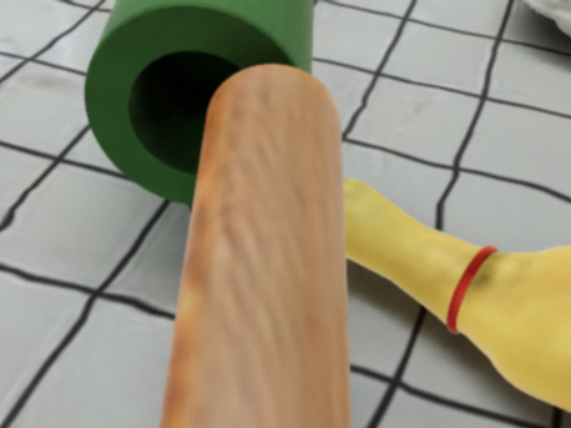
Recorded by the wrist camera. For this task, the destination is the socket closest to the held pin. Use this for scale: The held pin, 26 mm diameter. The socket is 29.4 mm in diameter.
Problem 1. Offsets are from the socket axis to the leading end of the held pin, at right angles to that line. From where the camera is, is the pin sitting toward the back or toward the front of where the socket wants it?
front
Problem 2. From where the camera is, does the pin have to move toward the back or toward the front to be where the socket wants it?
back
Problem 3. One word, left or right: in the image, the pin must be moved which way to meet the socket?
left
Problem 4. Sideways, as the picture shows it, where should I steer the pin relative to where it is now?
Further left
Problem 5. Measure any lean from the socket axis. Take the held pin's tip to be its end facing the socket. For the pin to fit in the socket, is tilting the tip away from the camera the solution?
Yes
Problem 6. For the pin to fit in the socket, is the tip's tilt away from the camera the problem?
No
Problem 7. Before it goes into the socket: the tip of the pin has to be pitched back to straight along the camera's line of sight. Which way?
Away from the lens
